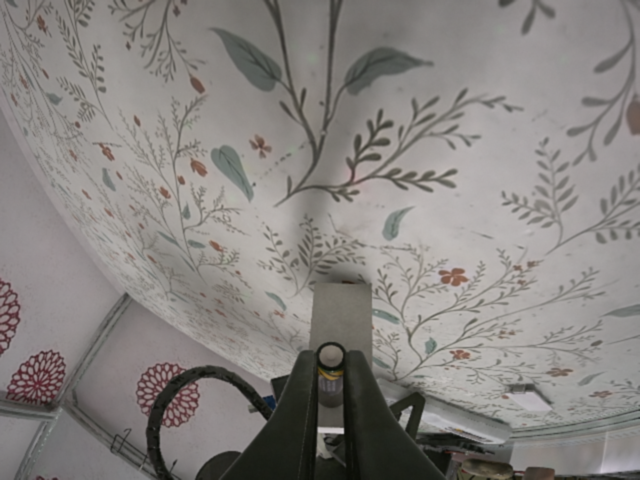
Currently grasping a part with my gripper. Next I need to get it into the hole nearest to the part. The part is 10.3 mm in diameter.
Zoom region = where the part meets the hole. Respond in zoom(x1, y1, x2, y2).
zoom(280, 330, 380, 430)
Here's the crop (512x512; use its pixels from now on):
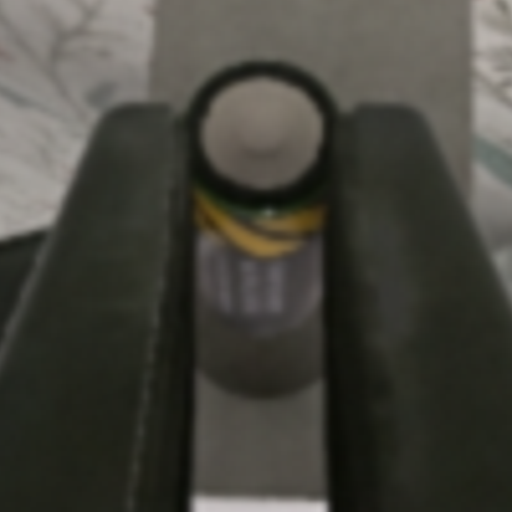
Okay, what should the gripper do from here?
It's lined up and straight, so guide it straight in.
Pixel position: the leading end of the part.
x=262, y=280
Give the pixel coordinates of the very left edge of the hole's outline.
x=177, y=317
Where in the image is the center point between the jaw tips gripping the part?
x=261, y=184
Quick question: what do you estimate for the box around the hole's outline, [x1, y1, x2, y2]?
[178, 236, 350, 399]
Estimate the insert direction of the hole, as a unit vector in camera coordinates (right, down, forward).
[0.03, 0.61, 0.79]
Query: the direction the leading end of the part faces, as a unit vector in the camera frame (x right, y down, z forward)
[0.03, 0.62, 0.78]
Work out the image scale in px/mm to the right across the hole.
11.1
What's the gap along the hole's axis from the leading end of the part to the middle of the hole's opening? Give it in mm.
Hard to tell when looking along the axis: roughly 0 to 12 mm. A side view would settle it.
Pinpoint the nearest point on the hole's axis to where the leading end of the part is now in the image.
x=264, y=297
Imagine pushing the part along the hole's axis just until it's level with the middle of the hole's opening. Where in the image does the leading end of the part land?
x=262, y=300
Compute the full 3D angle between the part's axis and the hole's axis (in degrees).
1°
